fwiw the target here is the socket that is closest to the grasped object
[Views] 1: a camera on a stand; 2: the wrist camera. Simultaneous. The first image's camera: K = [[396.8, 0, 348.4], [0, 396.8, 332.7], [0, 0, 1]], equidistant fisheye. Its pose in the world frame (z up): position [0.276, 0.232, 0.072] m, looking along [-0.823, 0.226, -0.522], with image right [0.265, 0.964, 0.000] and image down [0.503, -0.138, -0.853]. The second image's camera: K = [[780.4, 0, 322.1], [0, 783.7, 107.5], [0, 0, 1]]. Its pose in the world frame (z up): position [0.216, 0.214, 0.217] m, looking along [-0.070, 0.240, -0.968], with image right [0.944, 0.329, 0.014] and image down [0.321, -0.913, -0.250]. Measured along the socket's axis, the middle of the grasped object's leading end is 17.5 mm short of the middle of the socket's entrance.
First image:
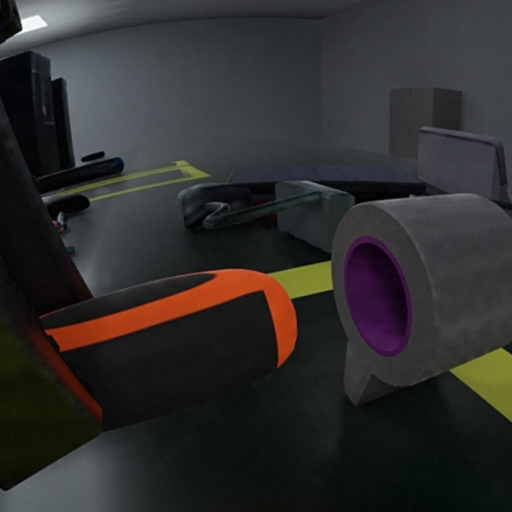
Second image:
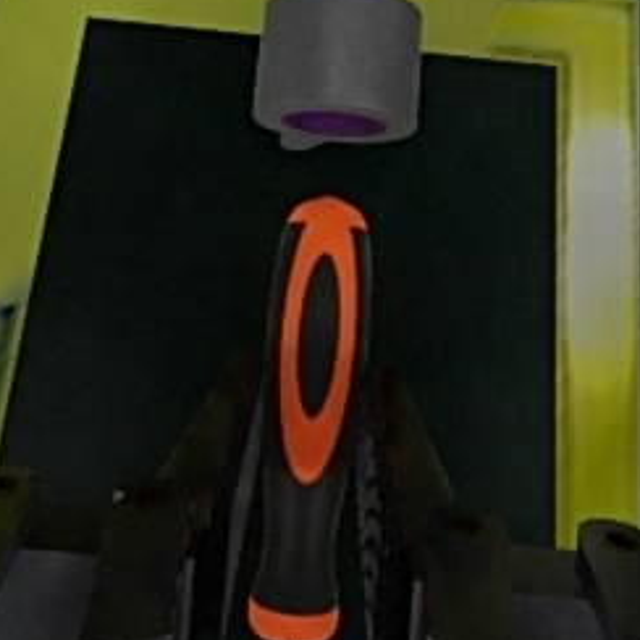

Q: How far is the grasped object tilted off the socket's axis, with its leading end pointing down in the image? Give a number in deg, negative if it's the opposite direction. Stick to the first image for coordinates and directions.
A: 0.1

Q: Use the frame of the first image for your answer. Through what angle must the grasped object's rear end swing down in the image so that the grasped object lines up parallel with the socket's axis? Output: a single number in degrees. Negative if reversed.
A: 0.1

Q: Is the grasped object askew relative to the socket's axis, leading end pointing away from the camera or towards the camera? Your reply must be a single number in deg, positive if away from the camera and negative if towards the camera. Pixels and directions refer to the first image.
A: -0.4

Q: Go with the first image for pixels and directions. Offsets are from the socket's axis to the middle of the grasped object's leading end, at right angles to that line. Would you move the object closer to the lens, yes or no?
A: No
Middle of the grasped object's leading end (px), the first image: (295, 311)
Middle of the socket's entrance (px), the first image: (373, 297)
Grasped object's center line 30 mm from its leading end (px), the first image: (134, 354)
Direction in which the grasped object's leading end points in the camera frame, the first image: [0.87, -0.26, 0.42]
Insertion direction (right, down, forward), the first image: [0.87, -0.26, 0.42]
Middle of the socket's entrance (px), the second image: (334, 124)
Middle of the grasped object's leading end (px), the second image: (329, 196)
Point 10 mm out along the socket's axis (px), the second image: (330, 166)
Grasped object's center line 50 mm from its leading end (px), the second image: (309, 428)
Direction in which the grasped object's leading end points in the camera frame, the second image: [0.09, -0.96, 0.25]
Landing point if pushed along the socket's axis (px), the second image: (335, 123)
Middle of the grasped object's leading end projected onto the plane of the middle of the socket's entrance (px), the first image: (375, 290)
